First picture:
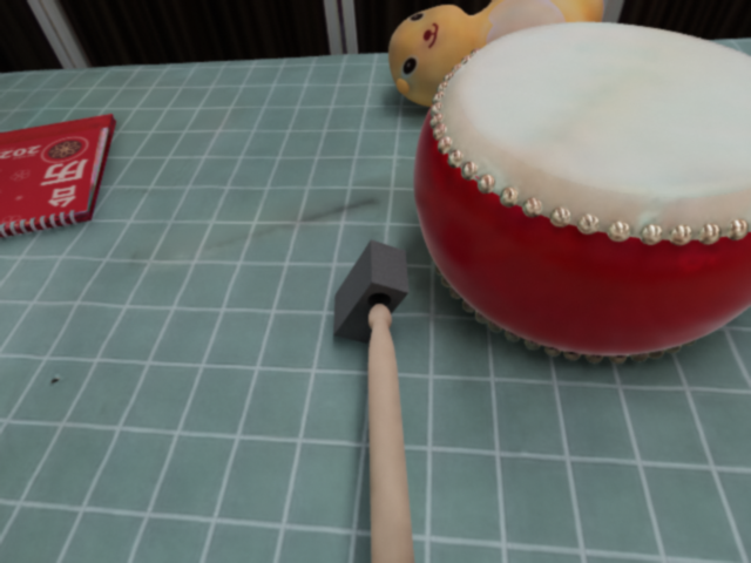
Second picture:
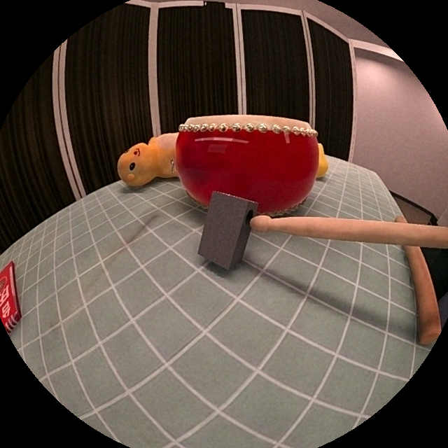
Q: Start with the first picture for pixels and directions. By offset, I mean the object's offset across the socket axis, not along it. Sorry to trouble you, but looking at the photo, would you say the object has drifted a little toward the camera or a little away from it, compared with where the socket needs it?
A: away
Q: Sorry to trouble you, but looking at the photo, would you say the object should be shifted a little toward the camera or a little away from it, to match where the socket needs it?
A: toward
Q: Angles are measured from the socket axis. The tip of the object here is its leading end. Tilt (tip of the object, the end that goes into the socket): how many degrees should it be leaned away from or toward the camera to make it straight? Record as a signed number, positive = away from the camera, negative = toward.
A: -16°
